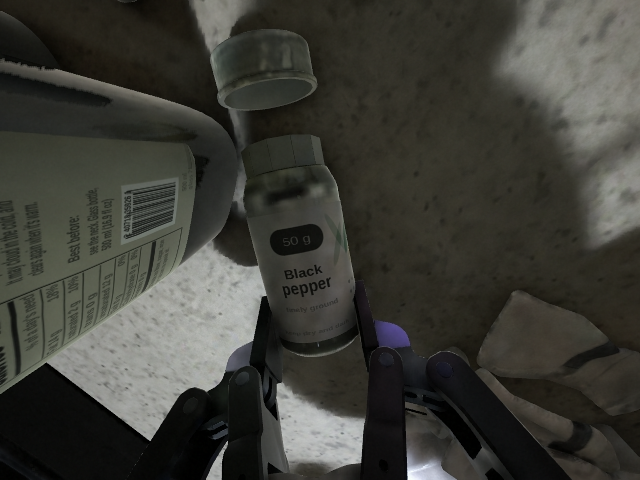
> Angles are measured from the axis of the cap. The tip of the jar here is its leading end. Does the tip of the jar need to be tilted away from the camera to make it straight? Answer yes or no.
no
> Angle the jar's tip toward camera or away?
toward
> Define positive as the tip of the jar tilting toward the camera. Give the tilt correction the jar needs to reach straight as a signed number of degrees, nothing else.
7
